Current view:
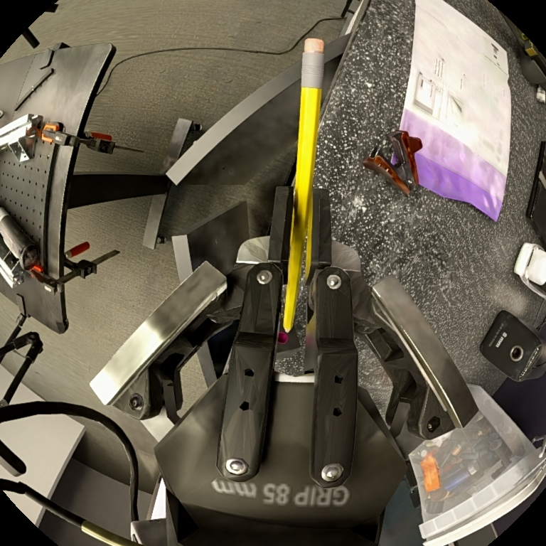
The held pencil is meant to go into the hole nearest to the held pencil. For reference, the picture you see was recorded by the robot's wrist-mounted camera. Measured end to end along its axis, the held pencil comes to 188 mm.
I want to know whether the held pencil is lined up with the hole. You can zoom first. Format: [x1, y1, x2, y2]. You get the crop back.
[250, 270, 350, 370]
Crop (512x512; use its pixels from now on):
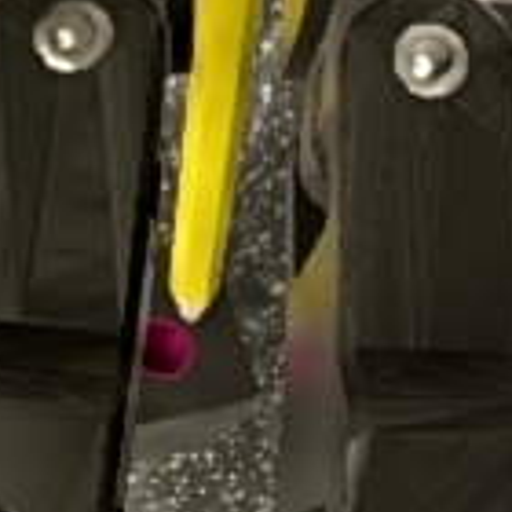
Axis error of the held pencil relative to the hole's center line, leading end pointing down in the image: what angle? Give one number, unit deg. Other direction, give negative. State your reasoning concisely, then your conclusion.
Leading end at (189, 325)
50 mm back along its center line: (213, 133)
If it were straight, that would be at (297, 175)
The difference has a component of 39.8 px up in the image
At about 6.92 px/mm, that's 39.8 / 6.92 = 5.8 mm
Its rear end leans asin(5.8 / 50) = 7° that way, so its leading end points down in the image
Final answer: 7
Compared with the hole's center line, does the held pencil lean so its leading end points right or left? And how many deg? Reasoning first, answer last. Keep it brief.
Leading end at (189, 325)
50 mm back along its center line: (213, 133)
If it were straight, that would be at (297, 175)
The difference has a component of 78.2 px left
At about 7.61 px/mm, that's 78.2 / 7.61 = 10.3 mm
Its rear end leans asin(10.3 / 50) = 12° that way, so its leading end points right
Final answer: right, 12°
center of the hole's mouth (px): (161, 348)
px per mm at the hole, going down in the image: 5.7
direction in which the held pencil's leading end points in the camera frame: [-0.02, 0.68, 0.73]
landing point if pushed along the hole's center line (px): (179, 338)
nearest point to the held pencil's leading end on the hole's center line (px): (171, 335)
